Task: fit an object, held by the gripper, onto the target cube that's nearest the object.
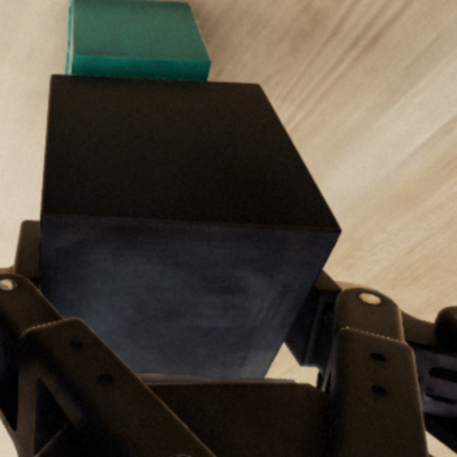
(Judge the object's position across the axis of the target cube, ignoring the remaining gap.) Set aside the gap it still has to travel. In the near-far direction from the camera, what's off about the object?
It's too far from the camera.
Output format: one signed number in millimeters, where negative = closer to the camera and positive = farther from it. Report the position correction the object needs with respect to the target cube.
-15.1
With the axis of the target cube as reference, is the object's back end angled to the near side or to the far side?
Near side
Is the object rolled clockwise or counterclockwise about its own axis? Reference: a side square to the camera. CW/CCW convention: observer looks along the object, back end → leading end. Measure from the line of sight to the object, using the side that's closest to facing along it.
Clockwise
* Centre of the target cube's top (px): x=132, y=118
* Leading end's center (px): x=140, y=162
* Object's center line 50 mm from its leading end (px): x=157, y=268
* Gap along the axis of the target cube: 5.8 mm
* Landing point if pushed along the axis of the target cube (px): x=138, y=152
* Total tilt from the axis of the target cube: 3°
